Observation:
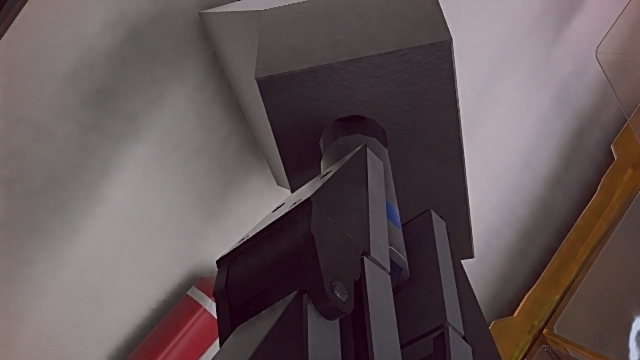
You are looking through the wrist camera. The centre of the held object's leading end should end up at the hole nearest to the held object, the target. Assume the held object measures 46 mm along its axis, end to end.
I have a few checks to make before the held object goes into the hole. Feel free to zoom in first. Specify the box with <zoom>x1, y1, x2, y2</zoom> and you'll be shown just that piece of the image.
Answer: <zoom>280, 50, 450, 220</zoom>
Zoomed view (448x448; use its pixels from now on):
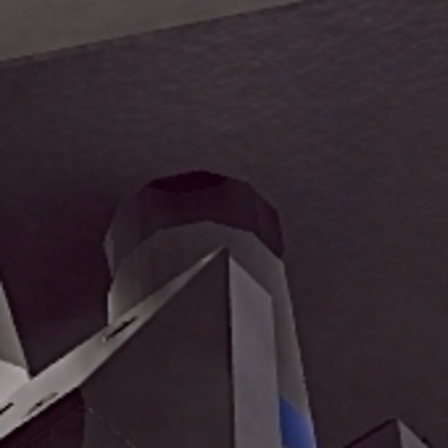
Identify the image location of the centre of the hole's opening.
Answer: (194, 246)
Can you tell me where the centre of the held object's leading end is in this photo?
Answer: (199, 297)
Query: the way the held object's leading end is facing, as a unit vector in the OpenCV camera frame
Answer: [-0.01, -0.58, 0.82]
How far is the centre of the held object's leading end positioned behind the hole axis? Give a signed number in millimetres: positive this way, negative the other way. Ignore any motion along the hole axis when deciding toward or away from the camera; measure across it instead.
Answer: -2.5
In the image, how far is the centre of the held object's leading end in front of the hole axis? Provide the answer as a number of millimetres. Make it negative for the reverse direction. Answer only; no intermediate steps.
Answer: 2.5
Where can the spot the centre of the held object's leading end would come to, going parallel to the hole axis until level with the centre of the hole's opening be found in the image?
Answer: (192, 228)
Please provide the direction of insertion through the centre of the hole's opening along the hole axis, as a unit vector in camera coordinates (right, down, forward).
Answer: [-0.02, -0.62, 0.78]
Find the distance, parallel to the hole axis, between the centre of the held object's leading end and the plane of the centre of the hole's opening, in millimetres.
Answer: 12.9 mm
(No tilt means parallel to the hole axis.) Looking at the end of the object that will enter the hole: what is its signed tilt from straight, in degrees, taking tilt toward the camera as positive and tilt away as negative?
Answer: -3°
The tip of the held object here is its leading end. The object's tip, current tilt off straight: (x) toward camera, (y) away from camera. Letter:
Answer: y
